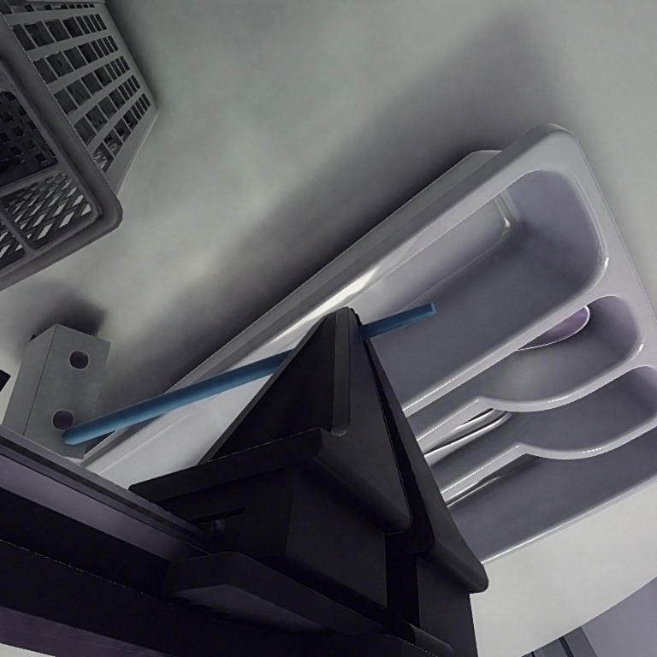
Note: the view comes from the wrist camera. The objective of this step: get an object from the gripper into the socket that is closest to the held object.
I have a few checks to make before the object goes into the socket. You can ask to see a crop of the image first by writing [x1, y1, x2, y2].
[10, 380, 110, 480]
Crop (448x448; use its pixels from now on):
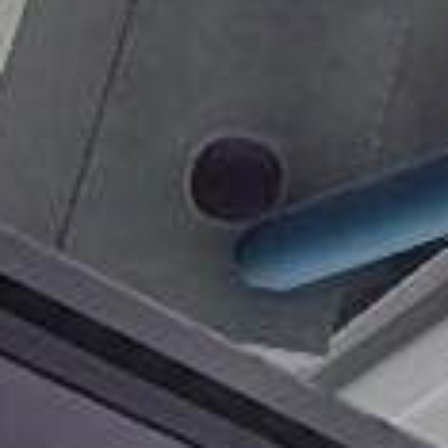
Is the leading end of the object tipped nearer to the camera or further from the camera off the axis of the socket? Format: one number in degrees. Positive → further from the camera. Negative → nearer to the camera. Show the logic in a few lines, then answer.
If it were straight, the object would be seen about 25° from end-on
It's seen about 31° from end-on
Its tail end leans 31 - 25 = 6° further from the camera, so its leading end points nearer to the camera
Answer: -6
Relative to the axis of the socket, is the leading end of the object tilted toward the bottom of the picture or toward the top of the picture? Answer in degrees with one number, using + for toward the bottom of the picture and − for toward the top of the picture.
0
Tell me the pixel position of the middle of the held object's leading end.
(268, 255)
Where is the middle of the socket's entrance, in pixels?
(237, 179)
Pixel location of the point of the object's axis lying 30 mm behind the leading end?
(441, 194)
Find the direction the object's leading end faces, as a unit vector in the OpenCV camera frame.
[-0.82, 0.31, 0.48]
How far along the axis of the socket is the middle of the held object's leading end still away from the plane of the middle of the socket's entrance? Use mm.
1.9 mm
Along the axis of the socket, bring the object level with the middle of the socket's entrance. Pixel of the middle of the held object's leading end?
(259, 258)
